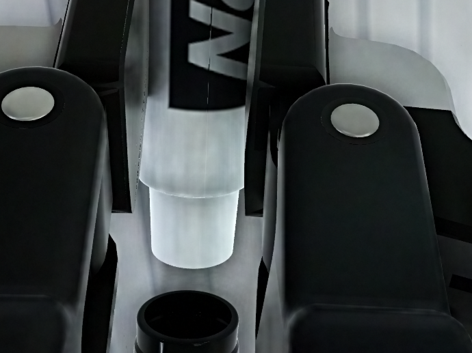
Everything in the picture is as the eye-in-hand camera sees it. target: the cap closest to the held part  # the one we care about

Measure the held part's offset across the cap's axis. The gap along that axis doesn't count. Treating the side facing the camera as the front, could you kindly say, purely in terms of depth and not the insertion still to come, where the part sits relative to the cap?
Behind it
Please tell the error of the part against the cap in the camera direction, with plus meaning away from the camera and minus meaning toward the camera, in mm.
+1.7 mm
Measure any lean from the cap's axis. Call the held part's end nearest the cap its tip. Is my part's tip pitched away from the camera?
Yes.
